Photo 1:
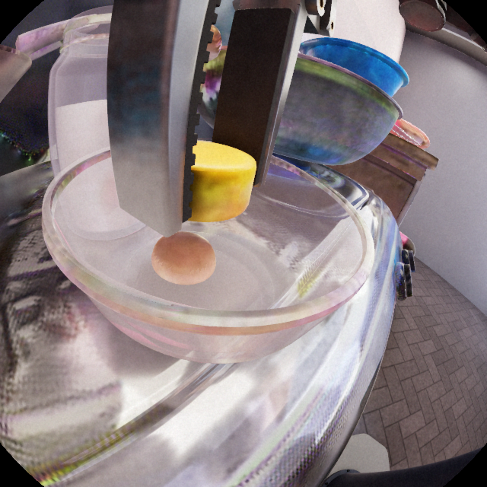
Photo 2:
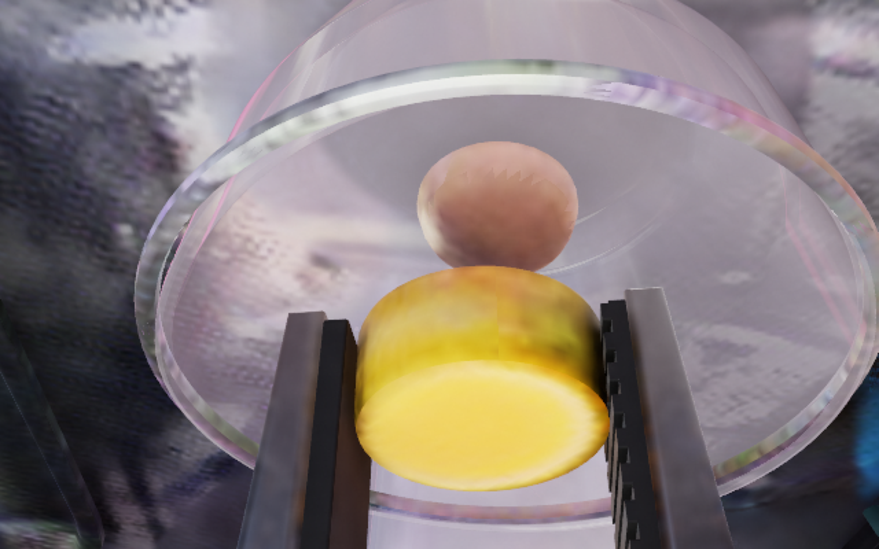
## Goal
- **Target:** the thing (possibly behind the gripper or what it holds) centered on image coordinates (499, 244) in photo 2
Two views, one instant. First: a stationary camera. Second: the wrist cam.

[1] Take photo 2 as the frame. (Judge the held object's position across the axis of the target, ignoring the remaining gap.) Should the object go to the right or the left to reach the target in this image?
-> The right
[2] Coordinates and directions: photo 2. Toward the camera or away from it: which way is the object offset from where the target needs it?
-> Toward
